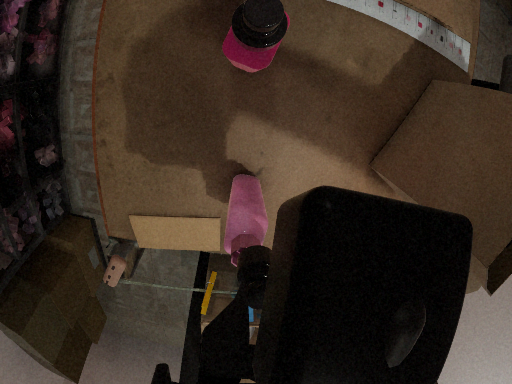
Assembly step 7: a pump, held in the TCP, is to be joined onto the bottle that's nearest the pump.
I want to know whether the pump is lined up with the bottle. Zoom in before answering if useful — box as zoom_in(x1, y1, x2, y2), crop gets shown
zoom_in(200, 240, 310, 350)
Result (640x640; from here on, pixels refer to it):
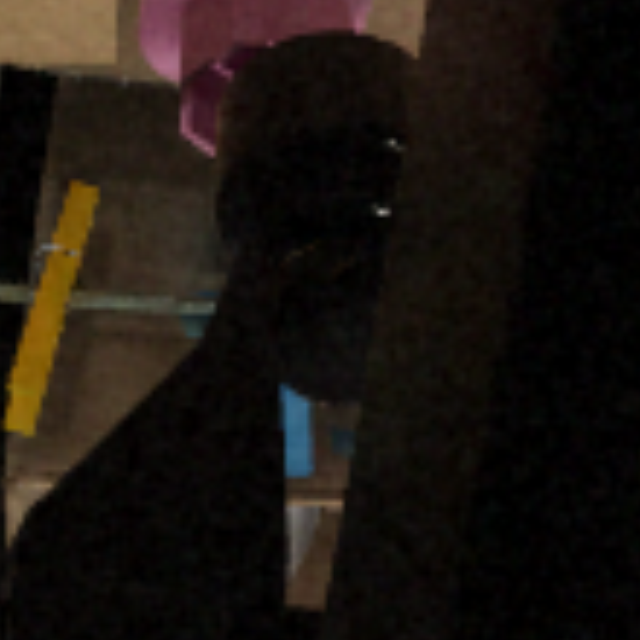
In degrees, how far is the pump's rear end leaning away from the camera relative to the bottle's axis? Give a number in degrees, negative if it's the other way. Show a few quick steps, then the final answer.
Leading end at (330, 124)
30 mm back along its center line: (343, 256)
If it were straight, that would be at (342, 275)
The difference has a component of 17.2 px toward the camera
At about 4.46 px/mm, that's 17.2 / 4.46 = 3.9 mm
Its rear end leans asin(3.9 / 30) = 7° that way, so its leading end points away from the camera
Answer: -7
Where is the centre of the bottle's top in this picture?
(267, 109)
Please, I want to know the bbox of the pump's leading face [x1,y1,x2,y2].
[215, 30, 443, 208]
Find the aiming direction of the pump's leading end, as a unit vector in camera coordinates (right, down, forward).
[-0.06, -0.35, 0.94]
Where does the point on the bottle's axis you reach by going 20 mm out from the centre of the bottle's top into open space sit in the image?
(270, 204)
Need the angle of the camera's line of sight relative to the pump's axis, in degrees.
38
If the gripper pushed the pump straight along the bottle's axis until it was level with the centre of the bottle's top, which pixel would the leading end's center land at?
(328, 105)
